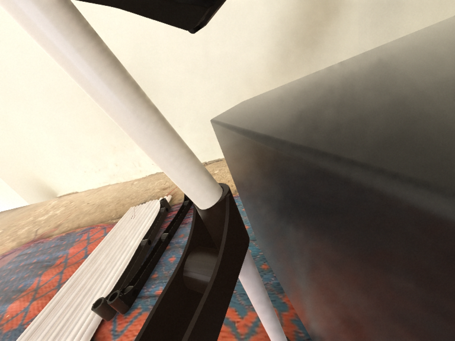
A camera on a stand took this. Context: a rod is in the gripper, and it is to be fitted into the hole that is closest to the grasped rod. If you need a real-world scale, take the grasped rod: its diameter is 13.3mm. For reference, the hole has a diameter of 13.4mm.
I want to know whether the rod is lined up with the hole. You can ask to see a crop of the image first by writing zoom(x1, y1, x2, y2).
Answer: zoom(100, 120, 260, 280)
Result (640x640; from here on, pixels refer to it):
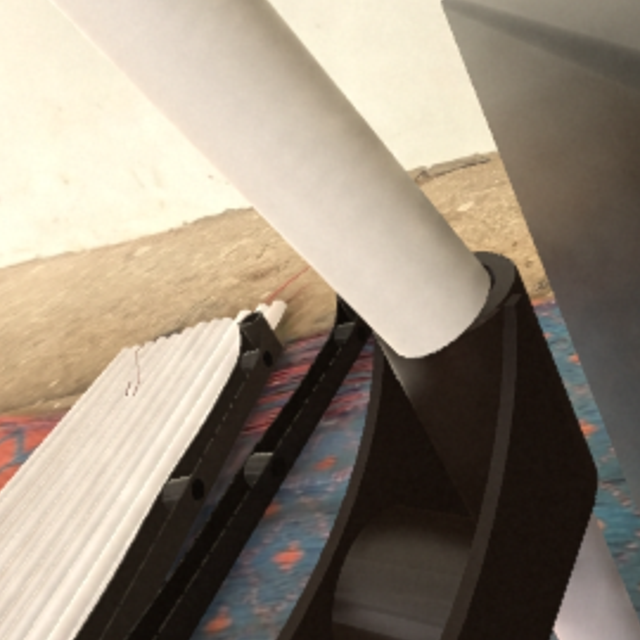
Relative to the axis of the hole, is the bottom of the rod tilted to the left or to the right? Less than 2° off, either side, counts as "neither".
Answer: right
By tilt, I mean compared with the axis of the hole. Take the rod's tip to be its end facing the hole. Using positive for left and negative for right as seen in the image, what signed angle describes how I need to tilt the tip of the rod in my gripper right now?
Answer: 13.4°
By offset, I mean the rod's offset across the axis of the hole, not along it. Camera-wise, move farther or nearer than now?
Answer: Farther
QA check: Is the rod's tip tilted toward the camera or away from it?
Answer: The tip is tilted 1.7° away from the camera.
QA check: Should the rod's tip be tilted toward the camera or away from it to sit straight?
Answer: The tip should be tilted 1.7° toward the camera.
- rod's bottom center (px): (439, 308)
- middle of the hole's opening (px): (444, 294)
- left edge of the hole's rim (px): (394, 319)
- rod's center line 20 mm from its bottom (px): (323, 177)
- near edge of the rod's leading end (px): (454, 339)
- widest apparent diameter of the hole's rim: 109 px
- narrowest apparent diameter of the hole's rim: 54 px
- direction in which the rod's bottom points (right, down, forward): [0.52, 0.72, 0.46]
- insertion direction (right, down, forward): [0.33, 0.85, 0.41]
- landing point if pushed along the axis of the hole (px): (449, 328)
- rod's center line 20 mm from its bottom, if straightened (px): (363, 151)
